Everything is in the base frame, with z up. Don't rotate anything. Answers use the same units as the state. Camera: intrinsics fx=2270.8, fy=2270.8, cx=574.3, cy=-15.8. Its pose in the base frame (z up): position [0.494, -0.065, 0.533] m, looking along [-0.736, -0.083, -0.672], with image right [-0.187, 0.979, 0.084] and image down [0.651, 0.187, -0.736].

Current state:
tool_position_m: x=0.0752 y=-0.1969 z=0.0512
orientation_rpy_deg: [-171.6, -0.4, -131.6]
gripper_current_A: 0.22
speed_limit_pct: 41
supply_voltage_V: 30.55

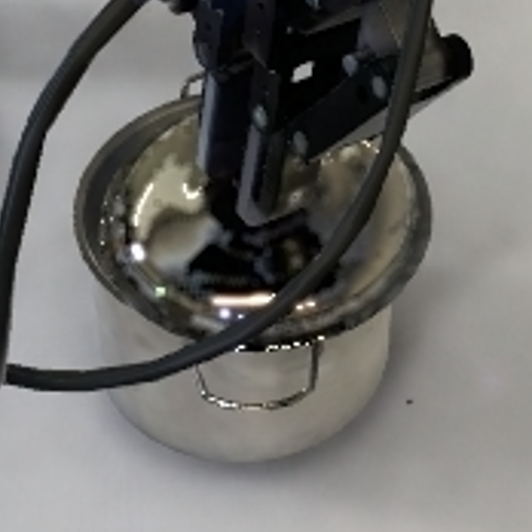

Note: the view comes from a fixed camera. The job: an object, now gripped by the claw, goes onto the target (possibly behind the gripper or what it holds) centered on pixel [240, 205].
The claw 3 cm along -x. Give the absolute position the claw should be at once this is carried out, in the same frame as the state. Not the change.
x=0.0452 y=-0.1969 z=0.0512
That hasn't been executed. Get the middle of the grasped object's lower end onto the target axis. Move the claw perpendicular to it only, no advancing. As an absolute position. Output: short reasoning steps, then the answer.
Now at x=0.0752 y=-0.1969 z=0.0512
Move by x=-0.0066 y=-0.0099 z=0.0000
x: 0.0752 - 0.0066 = 0.0686
y: -0.1969 - 0.0099 = -0.2068
z: 0.0512 + 0.0000 = 0.0512
Answer: x=0.0686 y=-0.2068 z=0.0512
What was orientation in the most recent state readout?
[-171.6, -0.4, -131.6]
